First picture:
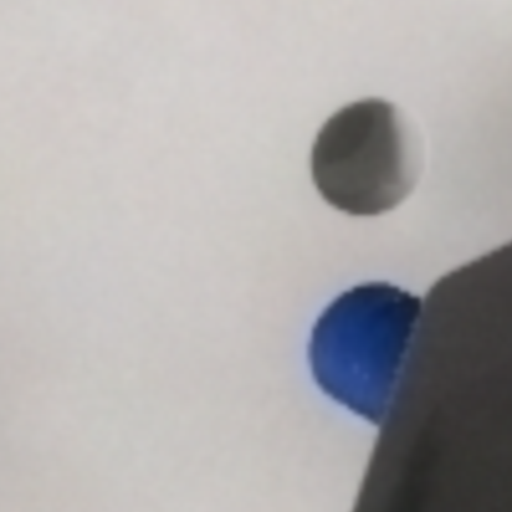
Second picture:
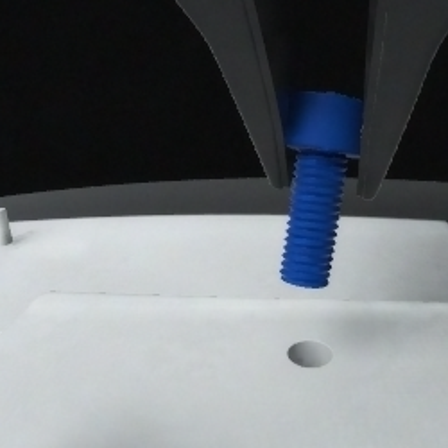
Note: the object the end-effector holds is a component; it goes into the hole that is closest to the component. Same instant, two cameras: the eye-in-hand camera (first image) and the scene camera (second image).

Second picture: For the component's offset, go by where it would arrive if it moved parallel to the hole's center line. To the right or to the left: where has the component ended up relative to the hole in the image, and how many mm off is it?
To the left, 2 mm

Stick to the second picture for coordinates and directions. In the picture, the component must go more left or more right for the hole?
More right

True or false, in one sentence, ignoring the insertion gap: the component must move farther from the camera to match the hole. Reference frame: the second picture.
True, it must move farther from the camera.

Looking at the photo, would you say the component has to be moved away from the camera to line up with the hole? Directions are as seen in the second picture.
Yes

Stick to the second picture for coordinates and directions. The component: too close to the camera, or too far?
Too close

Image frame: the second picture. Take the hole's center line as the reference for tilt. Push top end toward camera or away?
toward

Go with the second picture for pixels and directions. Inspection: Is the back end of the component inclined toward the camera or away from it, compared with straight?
The back end is inclined 12° away from the camera.

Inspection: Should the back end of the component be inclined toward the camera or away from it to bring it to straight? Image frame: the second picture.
The back end should be inclined 12° toward the camera.

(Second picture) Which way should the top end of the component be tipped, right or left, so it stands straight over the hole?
It should be tipped left.

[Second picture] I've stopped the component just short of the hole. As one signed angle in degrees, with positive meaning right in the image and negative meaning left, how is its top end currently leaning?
7°
